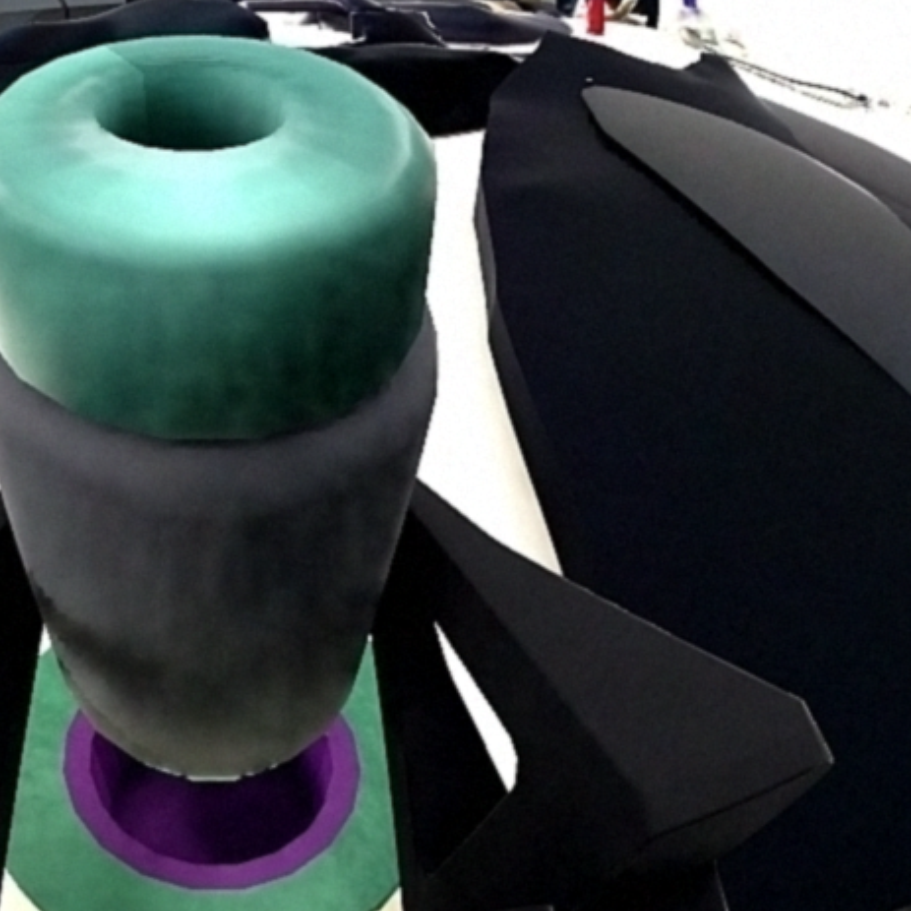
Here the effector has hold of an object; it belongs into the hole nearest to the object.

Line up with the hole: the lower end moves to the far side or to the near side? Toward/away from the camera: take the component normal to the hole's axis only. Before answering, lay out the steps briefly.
Lower end at (207, 664), hole at (210, 758)
Gap along the axis ≈ 34.2 mm
Pushed straight in, it lands at (210, 739)
Its miss has a component of 19.6 px to the far side
Scale that way ≈ 3.72 px/mm
Offset = 19.6 / 3.72 = 5.3 mm
=> Near side

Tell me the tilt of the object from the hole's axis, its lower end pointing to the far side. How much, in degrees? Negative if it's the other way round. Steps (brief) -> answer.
If it were straight, the object would be seen about 32° from end-on
It's seen about 21° from end-on
Its rear end leans 32 - 21 = 11° to the near side, so its lower end points to the far side
=> +11

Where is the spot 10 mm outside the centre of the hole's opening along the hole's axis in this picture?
(209, 740)

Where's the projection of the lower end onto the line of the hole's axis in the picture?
(207, 686)
